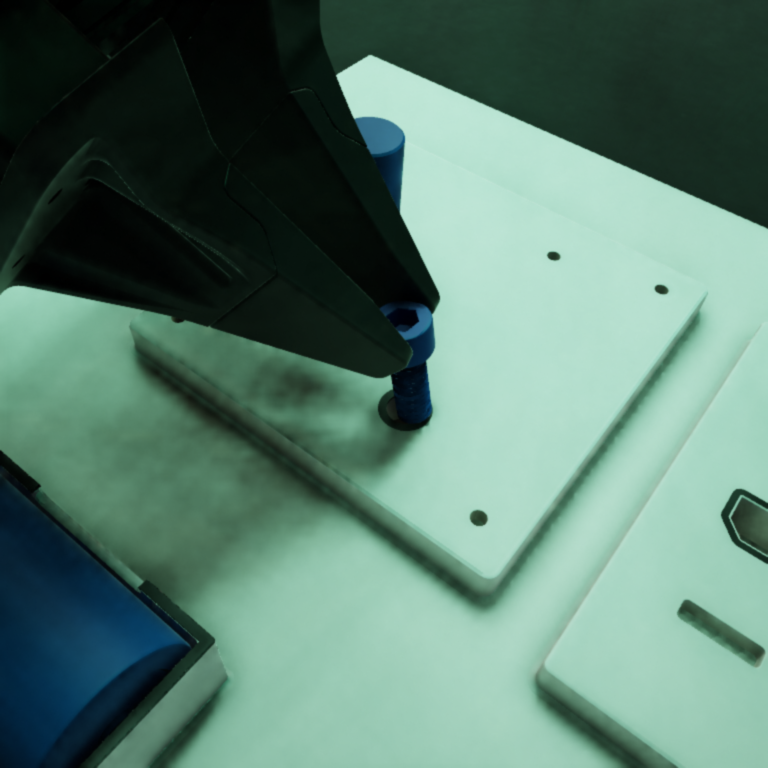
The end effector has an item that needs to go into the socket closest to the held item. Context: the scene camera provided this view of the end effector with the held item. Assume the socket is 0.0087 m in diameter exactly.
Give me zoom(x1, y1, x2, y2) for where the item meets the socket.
zoom(320, 300, 510, 490)
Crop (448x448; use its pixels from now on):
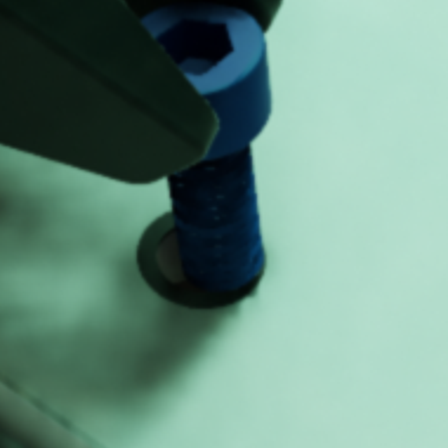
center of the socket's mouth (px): [201, 256]
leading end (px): [222, 262]
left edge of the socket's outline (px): [156, 251]
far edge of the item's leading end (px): [226, 231]
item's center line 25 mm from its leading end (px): [196, 74]
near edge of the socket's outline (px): [197, 292]
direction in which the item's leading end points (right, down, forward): [0.12, 0.69, 0.72]
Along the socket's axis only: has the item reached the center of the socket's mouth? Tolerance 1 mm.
yes
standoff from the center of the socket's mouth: 1 mm
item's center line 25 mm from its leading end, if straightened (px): [243, 89]
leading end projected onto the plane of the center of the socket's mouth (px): [222, 268]
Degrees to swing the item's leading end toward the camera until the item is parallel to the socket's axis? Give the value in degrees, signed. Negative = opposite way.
-4
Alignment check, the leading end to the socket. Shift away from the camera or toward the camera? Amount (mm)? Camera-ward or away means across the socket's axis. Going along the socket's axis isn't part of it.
away, 1 mm
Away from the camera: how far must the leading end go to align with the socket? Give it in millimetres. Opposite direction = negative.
1
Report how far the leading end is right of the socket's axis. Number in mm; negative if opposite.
2
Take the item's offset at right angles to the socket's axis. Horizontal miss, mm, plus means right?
2 mm
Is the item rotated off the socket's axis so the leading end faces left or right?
right
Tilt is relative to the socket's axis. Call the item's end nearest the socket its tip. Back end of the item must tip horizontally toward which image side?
Right
